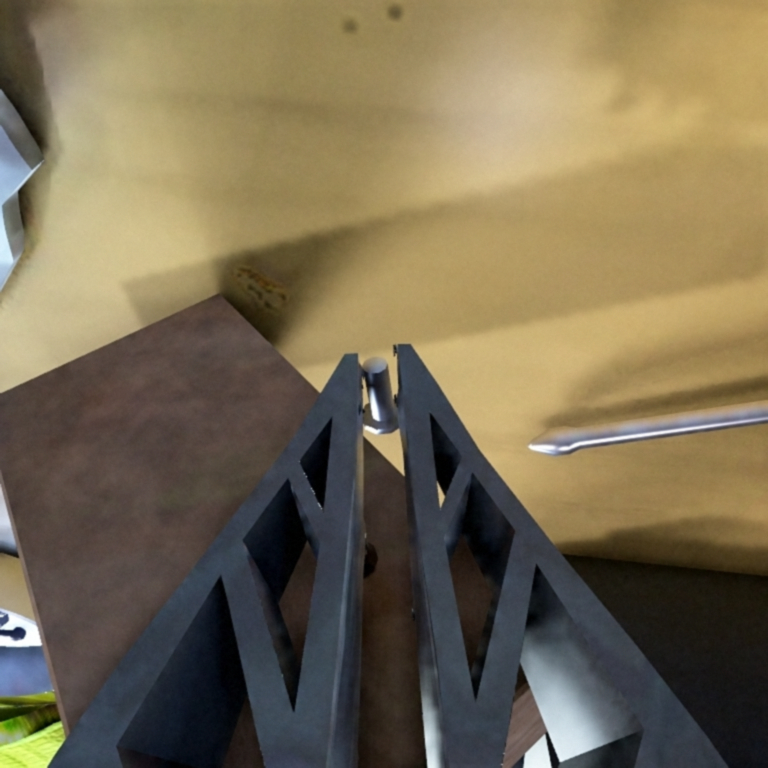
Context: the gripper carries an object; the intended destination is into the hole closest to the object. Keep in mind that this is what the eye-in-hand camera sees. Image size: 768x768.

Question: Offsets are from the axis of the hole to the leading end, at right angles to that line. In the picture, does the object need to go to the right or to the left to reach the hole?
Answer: It needs to go to the left.
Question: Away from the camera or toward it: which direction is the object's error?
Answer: Away from the camera.
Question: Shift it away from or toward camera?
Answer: Toward
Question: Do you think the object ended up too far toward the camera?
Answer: No
